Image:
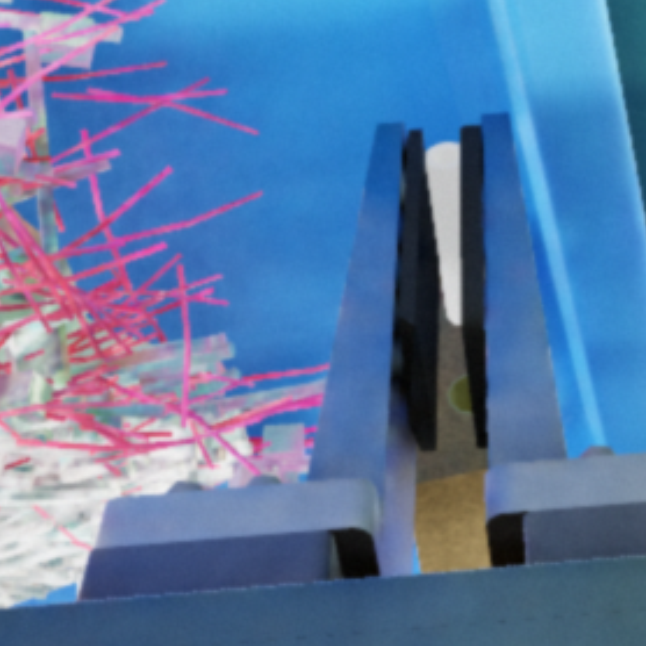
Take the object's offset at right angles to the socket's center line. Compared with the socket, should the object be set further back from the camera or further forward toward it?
Further forward
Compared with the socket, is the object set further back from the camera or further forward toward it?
Further back
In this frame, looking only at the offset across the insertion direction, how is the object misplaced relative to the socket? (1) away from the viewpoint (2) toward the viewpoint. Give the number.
1
